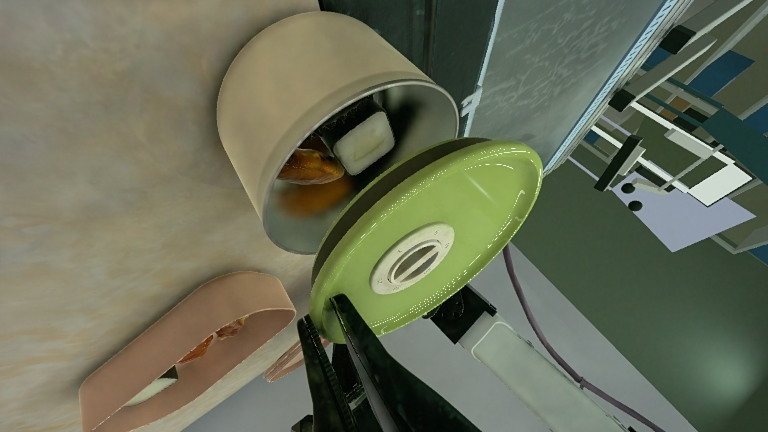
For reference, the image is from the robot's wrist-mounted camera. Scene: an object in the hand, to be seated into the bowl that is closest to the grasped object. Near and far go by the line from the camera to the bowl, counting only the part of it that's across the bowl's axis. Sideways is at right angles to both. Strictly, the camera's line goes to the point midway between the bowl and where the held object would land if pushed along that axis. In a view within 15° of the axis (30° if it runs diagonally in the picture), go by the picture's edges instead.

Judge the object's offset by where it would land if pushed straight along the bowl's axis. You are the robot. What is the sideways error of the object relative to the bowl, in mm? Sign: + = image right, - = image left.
+1.3 mm
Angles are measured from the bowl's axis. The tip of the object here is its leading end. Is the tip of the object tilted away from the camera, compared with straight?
Yes
